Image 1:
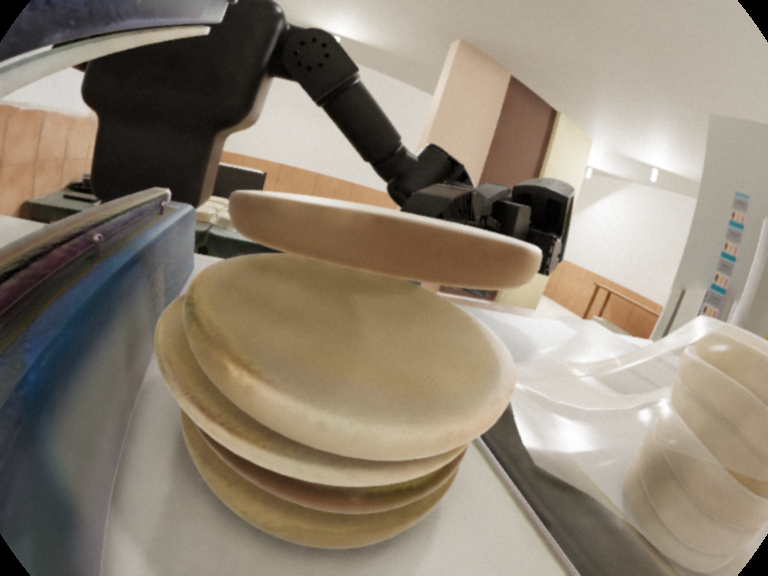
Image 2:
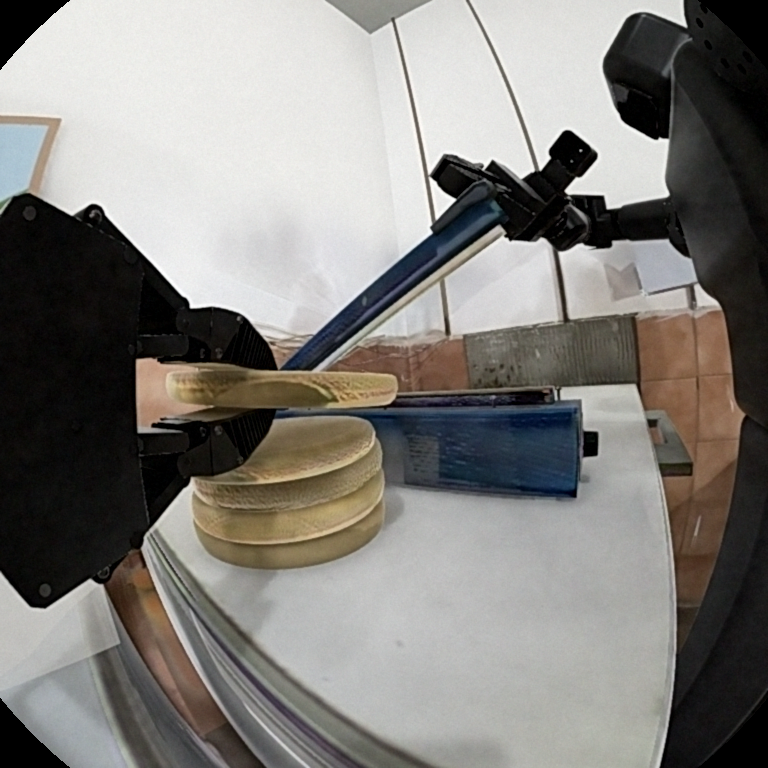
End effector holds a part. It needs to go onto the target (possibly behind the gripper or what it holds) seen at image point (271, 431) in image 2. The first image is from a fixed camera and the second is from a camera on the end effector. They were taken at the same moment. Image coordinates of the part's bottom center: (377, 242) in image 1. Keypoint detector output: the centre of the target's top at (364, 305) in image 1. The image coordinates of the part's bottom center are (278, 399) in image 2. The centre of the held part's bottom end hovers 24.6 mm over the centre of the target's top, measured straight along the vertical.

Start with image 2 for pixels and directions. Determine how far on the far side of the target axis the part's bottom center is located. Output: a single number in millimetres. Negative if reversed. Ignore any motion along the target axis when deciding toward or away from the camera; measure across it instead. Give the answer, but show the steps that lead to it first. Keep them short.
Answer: Image 2: bottom at (278, 399), target at (271, 431)
Image 1: bottom at (377, 242), target at (364, 305)
Let g be the gap along the axis, d the offset away from image 2's camera, and s the offset to the right in image 2
s ≈ 7.6 mm
In image 2 it looks 20.5 mm out along the axis: 0.99 g + 0.15 d = 20.5
In image 1 it looks 32.0 mm out along the axis: 0.94 g - 0.34 d + 0.06 s = 32.0
Solving: g = 24.5 mm, d = -25.0 mm
So: -25.0
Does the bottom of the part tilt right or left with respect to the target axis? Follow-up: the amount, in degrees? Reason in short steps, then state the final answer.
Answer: Bottom at (278, 399)
10 mm back along its center line: (278, 383)
If it were straight, that would be at (276, 383)
The difference has a component of 1.8 px right
At about 1.51 px/mm, that's 1.8 / 1.51 = 1.2 mm
Its top leans asin(1.2 / 10) = 7° that way, so its bottom points left
So: 7° left
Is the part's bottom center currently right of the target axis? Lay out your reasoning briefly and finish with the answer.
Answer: Bottom at (278, 399), target at (271, 431)
Gap along the axis ≈ 24.6 mm
Pushed straight on, it lands at (283, 436)
Its miss has a component of 10.8 px right
Scale that way ≈ 1.42 px/mm
Offset = 10.8 / 1.42 = 7.6 mm
So: yes
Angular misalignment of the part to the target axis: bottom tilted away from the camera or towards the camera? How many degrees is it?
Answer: 0°
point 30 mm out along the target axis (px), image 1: (384, 240)
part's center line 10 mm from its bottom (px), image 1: (381, 223)
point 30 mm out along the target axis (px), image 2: (266, 390)
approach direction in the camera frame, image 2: [0.10, 0.99, 0.05]
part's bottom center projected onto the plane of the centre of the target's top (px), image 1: (364, 287)
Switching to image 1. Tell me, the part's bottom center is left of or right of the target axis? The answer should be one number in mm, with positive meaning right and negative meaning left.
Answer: -2.8
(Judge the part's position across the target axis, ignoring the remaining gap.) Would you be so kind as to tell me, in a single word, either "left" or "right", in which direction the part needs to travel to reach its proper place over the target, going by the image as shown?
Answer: right
